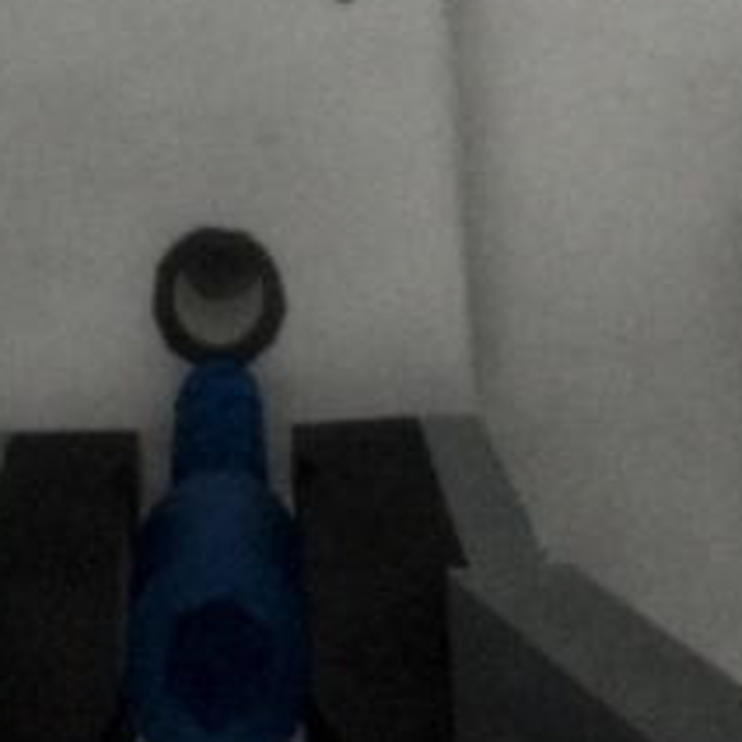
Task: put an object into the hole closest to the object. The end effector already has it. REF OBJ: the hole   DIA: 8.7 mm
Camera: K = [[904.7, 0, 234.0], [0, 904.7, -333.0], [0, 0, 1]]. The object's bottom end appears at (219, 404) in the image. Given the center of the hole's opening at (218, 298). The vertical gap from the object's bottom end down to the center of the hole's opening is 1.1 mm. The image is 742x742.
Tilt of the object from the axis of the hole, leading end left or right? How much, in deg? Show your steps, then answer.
Leading end at (219, 404)
20 mm back along its center line: (217, 564)
If it were straight, that would be at (212, 562)
The difference has a component of 5.8 px right
At about 13.66 px/mm, that's 5.8 / 13.66 = 0.4 mm
Its back end leans asin(0.4 / 20) = 1° that way, so its leading end points left
Answer: 1 degree left

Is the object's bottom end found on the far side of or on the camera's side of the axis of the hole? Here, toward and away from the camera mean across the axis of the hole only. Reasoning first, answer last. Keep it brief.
Leading end at (219, 404), hole at (218, 298)
Gap along the axis ≈ 1.1 mm
Pushed straight in, it lands at (219, 398)
Its miss has a component of 99.4 px away from the camera
Scale that way ≈ 11.75 px/mm
Offset = 99.4 / 11.75 = 8.5 mm
Answer: far side
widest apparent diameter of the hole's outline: 102 px
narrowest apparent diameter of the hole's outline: 89 px
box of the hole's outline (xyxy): [173, 248, 263, 350]
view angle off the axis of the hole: 22 degrees
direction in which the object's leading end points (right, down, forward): [-0.01, 0.21, 0.98]
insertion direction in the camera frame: [0.01, 0.22, 0.98]
